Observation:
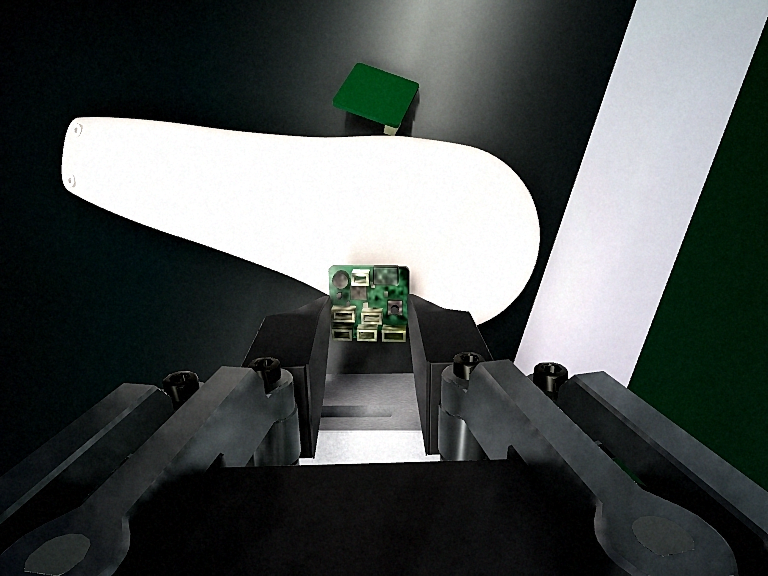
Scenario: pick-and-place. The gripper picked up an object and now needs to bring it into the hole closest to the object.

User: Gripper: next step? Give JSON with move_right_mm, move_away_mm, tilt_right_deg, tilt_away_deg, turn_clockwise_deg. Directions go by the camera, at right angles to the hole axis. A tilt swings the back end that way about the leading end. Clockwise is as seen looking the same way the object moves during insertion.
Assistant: {"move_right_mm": -7.3, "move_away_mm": -2.0, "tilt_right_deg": -1, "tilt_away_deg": 12, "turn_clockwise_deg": 0}
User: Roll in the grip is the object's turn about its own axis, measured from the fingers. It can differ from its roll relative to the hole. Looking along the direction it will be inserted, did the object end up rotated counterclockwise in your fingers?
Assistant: No
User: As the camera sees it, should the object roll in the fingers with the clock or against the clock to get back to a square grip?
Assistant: against the clock
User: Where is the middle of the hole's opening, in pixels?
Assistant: (349, 411)
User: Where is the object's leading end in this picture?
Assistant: (369, 340)
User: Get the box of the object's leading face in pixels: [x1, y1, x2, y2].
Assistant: [331, 335, 409, 345]
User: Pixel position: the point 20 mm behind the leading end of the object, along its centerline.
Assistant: (368, 277)
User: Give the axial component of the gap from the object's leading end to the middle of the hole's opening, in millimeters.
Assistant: 21.4 mm
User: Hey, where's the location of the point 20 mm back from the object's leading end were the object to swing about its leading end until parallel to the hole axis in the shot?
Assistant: (366, 275)
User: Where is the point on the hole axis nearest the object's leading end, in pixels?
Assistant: (345, 343)
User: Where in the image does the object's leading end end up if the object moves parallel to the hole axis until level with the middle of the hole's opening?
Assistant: (372, 407)
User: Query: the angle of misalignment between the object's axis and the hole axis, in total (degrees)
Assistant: 12 deg
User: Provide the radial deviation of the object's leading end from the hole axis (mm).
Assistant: 7.5 mm
